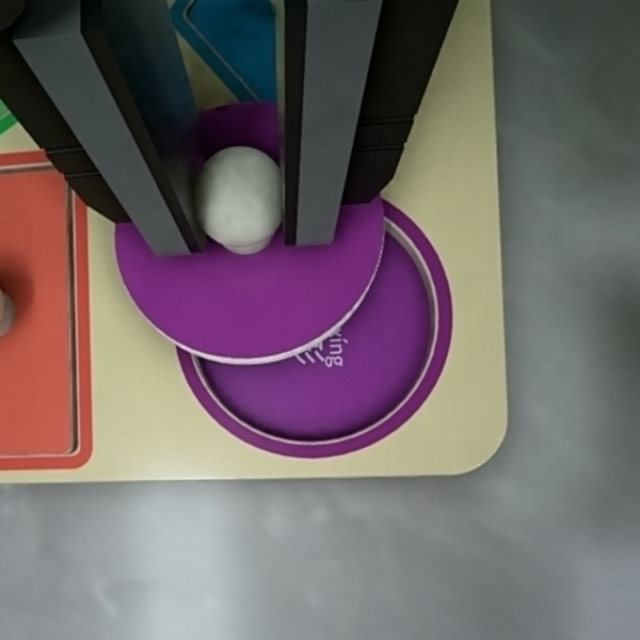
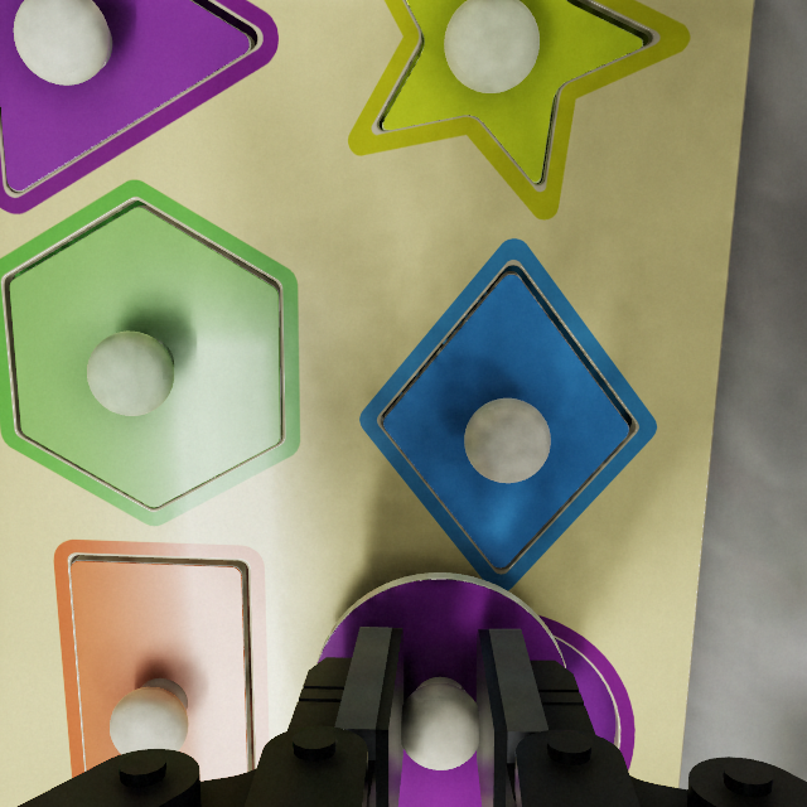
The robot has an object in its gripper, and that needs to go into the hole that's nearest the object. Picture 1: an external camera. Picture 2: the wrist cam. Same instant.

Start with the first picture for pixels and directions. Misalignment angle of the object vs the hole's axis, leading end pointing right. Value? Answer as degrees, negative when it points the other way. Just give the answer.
-1

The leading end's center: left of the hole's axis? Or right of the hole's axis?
left

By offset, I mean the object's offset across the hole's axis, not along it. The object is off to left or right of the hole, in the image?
Left

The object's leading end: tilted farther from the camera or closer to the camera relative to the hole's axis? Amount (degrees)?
5° closer

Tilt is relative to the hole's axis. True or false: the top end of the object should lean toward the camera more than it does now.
True

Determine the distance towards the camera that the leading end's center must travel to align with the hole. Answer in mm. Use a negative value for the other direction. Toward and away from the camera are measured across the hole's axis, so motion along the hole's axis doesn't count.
13.4

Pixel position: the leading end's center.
(248, 236)

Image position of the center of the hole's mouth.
(309, 319)

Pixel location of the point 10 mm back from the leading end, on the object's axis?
(240, 201)

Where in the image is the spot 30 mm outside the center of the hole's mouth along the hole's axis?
(313, 262)

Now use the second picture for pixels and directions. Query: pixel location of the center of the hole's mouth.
(494, 735)

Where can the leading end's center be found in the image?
(440, 694)

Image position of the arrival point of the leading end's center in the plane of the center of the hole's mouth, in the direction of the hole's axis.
(441, 670)

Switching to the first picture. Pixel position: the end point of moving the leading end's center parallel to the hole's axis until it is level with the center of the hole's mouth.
(253, 253)
